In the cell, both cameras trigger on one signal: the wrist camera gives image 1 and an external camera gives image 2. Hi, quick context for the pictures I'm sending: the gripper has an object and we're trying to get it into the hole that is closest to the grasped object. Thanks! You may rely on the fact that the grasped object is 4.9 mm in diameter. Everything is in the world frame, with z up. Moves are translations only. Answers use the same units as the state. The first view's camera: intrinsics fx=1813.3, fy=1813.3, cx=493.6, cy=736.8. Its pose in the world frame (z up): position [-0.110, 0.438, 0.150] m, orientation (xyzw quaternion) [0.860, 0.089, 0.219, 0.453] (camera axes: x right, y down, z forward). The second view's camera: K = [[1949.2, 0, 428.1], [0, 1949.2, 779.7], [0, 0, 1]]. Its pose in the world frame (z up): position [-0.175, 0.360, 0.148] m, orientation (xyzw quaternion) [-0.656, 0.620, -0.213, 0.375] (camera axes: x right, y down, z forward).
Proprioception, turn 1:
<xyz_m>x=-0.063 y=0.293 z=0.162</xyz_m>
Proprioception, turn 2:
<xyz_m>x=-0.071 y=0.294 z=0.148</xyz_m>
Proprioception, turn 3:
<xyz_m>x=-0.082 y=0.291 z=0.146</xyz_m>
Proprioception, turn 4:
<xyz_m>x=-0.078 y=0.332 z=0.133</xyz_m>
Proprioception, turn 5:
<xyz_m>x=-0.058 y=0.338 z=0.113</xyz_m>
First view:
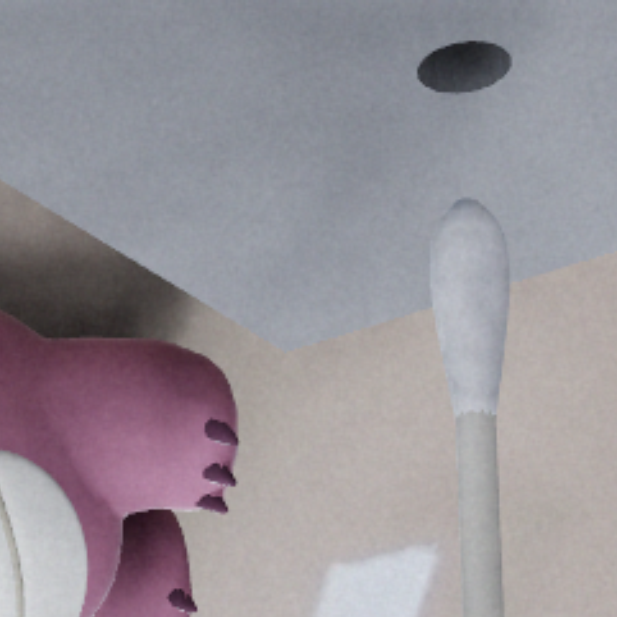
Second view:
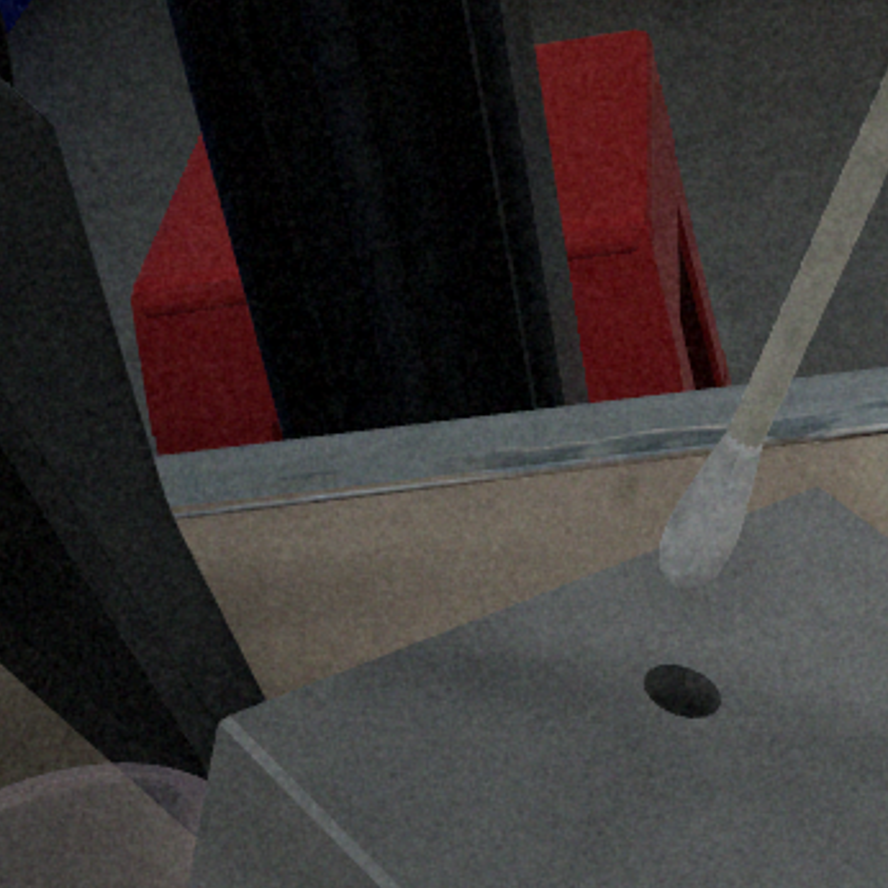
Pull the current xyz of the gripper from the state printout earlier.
x=-0.058 y=0.338 z=0.113

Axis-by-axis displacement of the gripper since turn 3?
x=0.024 y=0.047 z=-0.033
